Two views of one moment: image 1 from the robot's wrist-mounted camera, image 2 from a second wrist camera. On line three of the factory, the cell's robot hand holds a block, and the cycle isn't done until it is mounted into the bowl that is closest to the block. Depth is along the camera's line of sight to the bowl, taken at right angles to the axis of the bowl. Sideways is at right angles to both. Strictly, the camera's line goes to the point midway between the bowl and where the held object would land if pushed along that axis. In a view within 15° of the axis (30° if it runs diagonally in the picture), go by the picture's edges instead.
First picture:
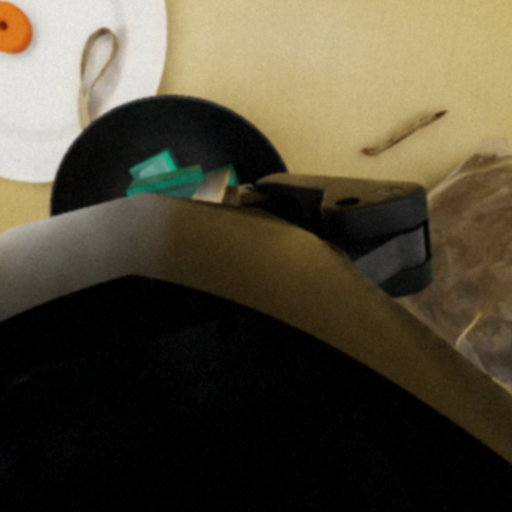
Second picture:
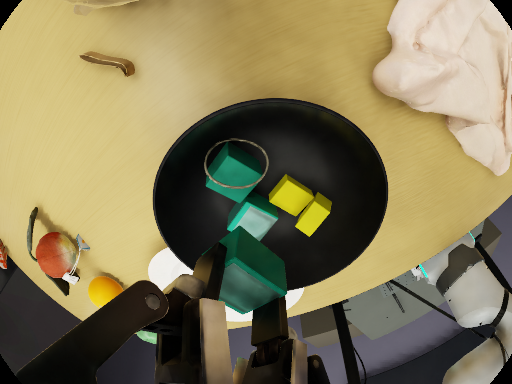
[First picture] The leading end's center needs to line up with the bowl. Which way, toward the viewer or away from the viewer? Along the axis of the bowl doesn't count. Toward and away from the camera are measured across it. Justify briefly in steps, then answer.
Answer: The first picture: leading end at x=173, y=201, bowl at x=171, y=226
The second picture: leading end at x=242, y=258, bowl at x=274, y=230
Let g be the gap along the axis, d the offset away from the first picture's camera, and s the offset to the right in the first picture
s ≈ -5.3 mm
In the first picture it looks -14.6 mm out along the axis: 0.33 g + 0.94 d + 0.04 s = -14.6
In the second picture it looks 16.4 mm out along the axis: 0.68 g - 0.73 s = 16.4
Solving: g = 18.4 mm, d = -21.8 mm
Answer: away
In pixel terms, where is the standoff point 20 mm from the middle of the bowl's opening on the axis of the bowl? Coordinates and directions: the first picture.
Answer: x=167, y=236
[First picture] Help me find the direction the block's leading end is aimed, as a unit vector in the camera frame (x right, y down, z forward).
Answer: [-0.06, -0.26, 0.96]
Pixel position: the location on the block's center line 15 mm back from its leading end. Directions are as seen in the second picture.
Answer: x=241, y=275
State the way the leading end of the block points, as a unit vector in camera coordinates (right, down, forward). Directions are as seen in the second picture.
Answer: [0.03, -0.45, 0.89]
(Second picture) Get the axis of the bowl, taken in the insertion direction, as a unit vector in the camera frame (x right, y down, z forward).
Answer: [0.00, -0.53, 0.85]
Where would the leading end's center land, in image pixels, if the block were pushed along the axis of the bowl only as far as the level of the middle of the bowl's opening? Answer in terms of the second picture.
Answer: x=244, y=238
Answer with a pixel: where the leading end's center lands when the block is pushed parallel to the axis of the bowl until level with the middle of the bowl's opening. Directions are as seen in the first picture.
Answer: x=176, y=194
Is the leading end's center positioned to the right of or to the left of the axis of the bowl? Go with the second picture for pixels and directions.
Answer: left
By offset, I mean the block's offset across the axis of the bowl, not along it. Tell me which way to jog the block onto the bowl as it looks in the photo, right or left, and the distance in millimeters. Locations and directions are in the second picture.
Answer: Right, 21.0 millimeters
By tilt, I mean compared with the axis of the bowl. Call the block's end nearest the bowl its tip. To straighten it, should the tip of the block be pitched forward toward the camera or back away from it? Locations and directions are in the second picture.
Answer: The tip should be pitched forward toward the camera.
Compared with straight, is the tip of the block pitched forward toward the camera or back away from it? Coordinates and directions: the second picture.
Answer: The tip is pitched back away from the camera.
